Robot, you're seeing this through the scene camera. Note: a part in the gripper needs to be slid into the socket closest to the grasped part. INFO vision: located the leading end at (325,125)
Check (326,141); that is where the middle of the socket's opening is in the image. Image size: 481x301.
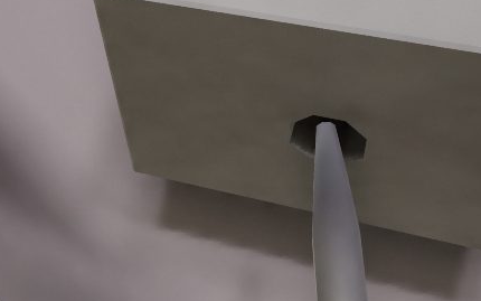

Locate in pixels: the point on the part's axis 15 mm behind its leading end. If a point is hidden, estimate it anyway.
(334,216)
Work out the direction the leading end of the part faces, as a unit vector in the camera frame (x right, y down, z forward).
[0.06, -0.81, 0.59]
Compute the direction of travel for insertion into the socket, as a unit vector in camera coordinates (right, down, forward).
[0.33, -0.77, 0.54]
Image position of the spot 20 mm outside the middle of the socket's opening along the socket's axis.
(298,251)
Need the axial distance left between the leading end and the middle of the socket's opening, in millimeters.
4.0
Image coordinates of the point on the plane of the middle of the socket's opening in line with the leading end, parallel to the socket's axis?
(330,104)
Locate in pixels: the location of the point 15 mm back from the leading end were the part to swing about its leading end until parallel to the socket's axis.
(302,212)
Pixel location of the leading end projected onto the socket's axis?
(321,161)
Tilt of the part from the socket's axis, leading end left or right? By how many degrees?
16 degrees left
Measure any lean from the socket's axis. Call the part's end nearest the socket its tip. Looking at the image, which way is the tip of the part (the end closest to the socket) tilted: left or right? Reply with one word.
left
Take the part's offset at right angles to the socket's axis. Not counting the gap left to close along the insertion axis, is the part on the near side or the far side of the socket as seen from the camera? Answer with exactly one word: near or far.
near
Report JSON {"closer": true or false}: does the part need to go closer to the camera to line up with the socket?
{"closer": false}
